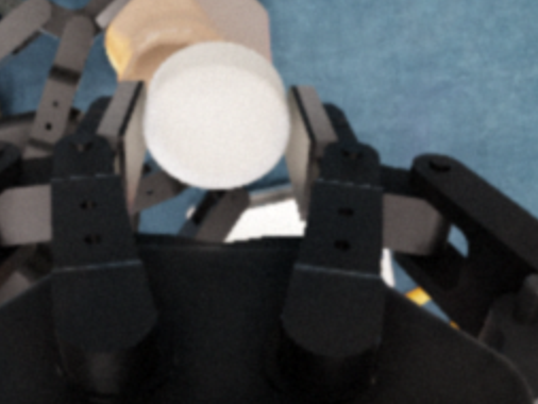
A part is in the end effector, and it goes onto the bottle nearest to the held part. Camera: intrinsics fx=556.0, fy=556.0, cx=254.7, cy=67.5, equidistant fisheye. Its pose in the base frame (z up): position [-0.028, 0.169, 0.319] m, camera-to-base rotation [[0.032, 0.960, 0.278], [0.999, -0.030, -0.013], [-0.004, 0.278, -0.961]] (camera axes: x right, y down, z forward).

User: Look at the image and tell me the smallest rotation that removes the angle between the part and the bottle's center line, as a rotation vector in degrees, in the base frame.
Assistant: [2, -12, 0]
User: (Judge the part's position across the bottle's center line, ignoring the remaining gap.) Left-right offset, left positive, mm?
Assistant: -13 mm
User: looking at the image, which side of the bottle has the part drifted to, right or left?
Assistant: right
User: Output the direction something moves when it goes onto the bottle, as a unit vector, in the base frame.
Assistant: [0.00, 0.00, -1.00]
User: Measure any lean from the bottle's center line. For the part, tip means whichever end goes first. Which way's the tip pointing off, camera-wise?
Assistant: Toward the camera.
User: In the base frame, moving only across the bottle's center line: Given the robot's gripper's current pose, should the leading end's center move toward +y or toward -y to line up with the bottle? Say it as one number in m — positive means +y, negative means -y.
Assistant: -0.014
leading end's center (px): [217, 103]
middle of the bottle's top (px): [175, 93]
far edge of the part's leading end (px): [197, 156]
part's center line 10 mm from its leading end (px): [216, 123]
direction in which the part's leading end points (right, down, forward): [-0.04, -0.48, 0.88]
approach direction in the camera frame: [0.00, -0.28, 0.96]
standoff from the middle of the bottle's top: 0.008 m
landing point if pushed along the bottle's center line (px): [219, 94]
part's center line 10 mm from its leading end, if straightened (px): [214, 116]
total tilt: 12.6 degrees
